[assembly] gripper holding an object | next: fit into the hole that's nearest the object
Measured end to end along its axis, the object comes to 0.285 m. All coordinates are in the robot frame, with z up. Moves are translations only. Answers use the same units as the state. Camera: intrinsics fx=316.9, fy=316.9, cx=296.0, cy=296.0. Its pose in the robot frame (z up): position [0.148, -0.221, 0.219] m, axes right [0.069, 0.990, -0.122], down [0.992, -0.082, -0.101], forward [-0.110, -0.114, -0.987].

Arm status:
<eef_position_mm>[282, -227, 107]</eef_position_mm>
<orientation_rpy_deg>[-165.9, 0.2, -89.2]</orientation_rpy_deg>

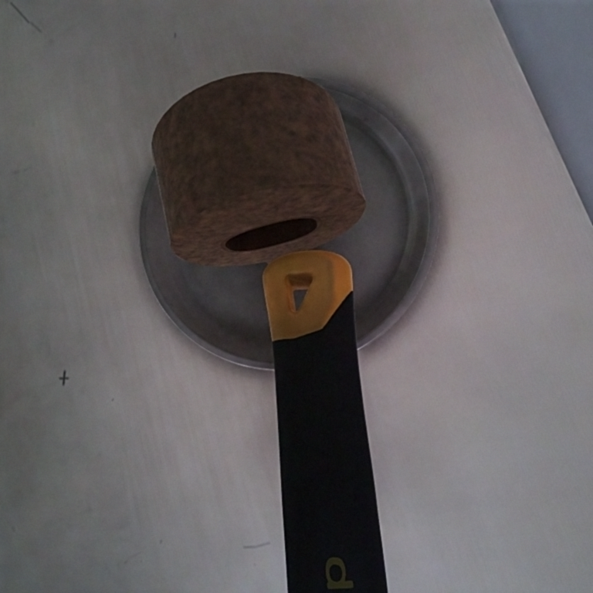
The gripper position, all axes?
[282, -227, 107]
